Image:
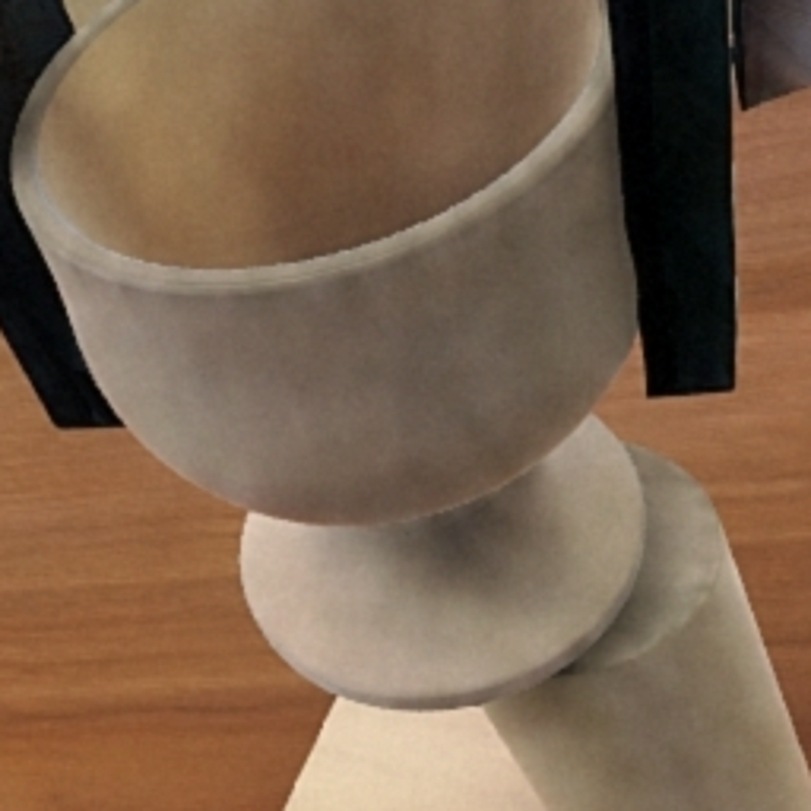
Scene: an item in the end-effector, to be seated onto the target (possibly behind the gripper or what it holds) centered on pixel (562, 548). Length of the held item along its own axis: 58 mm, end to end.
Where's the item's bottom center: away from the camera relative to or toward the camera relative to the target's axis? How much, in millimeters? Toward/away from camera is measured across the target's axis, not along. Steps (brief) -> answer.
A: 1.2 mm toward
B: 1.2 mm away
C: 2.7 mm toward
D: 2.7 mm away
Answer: Bottom at (441, 547), target at (562, 548)
Gap along the axis ≈ 1.7 mm
Pushed straight on, it lands at (444, 557)
Its miss has a component of 20.0 px away from the camera
Scale that way ≈ 7.44 px/mm
Offset = 20.0 / 7.44 = 2.7 mm
=> D

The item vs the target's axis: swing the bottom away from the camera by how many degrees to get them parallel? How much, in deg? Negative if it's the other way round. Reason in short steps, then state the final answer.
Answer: Bottom at (441, 547)
50 mm back along its center line: (329, 152)
If it were straight, that would be at (319, 146)
The difference has a component of 9.0 px toward the camera
At about 7.48 px/mm, that's 9.0 / 7.48 = 1.2 mm
Its rear end leans asin(1.2 / 50) = 1° that way, so its bottom points away from the camera
=> -1

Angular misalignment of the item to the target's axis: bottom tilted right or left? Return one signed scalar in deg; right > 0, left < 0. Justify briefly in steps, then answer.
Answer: Bottom at (441, 547)
50 mm back along its center line: (329, 152)
If it were straight, that would be at (319, 146)
The difference has a component of 9.1 px right
At about 13.07 px/mm, that's 9.1 / 13.07 = 0.7 mm
Its rear end leans asin(0.7 / 50) = 1° that way, so its bottom points left
=> -1
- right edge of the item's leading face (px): (639, 499)
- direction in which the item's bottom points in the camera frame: [0.26, 0.58, 0.77]
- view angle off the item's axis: 39°
